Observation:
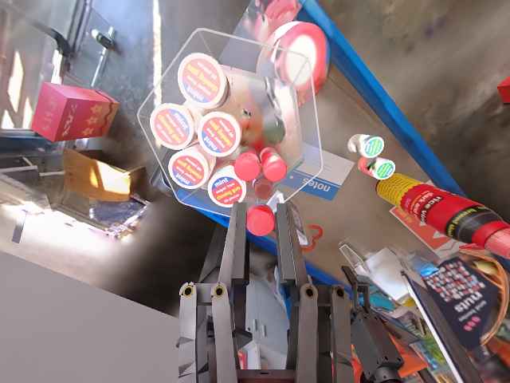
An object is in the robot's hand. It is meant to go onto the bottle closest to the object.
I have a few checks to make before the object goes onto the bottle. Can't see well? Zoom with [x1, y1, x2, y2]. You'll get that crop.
[220, 170, 320, 270]
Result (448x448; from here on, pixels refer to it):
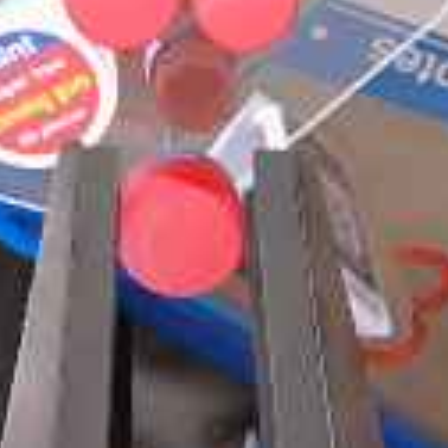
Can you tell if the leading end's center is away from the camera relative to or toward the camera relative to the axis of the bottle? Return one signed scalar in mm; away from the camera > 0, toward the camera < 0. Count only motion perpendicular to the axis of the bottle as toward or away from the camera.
8
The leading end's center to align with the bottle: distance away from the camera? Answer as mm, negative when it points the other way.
-8
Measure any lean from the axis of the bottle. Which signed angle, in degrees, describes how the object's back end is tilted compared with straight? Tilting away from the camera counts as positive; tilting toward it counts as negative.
-10.5°
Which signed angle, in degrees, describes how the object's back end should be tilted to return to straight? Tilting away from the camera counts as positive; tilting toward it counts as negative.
+10.5°
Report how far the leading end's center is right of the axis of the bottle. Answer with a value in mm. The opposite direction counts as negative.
-9
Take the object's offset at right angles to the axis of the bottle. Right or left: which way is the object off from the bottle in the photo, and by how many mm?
Left, 9 mm
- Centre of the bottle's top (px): (196, 97)
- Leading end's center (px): (178, 205)
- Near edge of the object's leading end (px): (170, 148)
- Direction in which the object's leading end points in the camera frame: [-0.01, -0.24, 0.97]
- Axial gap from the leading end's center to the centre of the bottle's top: 41 mm
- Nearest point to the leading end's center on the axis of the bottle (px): (210, 171)
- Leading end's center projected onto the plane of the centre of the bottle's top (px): (170, 127)
